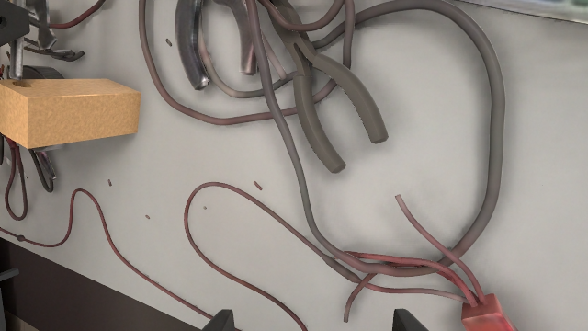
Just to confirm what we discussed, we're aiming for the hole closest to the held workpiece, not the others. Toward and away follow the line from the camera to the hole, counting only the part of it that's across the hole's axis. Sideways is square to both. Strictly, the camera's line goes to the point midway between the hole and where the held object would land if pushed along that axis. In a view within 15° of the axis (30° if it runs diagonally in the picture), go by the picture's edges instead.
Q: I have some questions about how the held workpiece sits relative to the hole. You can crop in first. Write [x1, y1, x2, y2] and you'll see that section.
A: [0, 0, 100, 100]
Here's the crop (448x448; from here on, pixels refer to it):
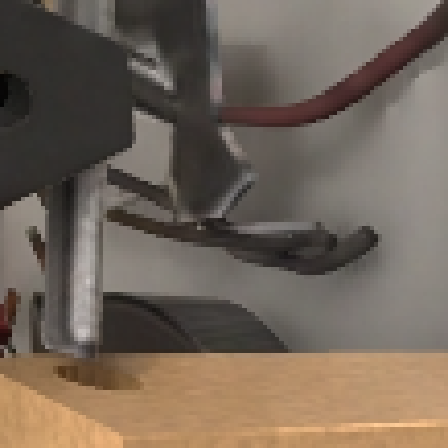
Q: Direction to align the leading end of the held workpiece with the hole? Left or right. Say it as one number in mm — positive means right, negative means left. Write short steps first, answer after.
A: Leading end at (70, 359), hole at (99, 378)
Gap along the axis ≈ 2.3 mm
Pushed straight in, it lands at (70, 374)
Its miss has a component of 29.2 px left
Scale that way ≈ 8.11 px/mm
Offset = 29.2 / 8.11 = 3.6 mm
=> 3.6
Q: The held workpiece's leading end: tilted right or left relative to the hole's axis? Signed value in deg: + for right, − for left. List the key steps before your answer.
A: Leading end at (70, 359)
30 mm back along its center line: (78, 153)
If it were straight, that would be at (68, 152)
The difference has a component of 10.0 px right
At about 8.53 px/mm, that's 10.0 / 8.53 = 1.2 mm
Its rear end leans asin(1.2 / 30) = 2° that way, so its leading end points left
=> -2
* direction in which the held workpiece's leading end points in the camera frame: [-0.24, 0.93, 0.29]
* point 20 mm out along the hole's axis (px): (98, 243)
